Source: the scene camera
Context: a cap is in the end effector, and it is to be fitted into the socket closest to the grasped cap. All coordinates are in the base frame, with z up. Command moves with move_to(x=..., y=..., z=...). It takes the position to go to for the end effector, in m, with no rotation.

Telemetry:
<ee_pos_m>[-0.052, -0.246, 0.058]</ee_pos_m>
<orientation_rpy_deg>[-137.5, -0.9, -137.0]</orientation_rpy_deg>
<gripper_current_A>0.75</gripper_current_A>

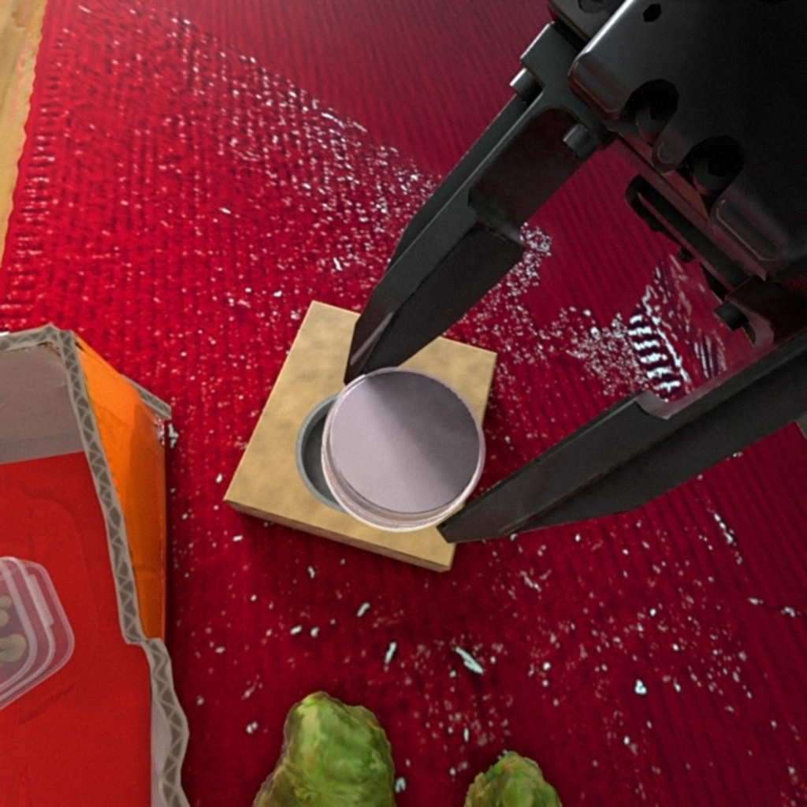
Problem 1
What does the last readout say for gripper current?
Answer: 0.75 A

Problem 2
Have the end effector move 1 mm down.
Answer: move_to(x=-0.052, y=-0.246, z=0.057)
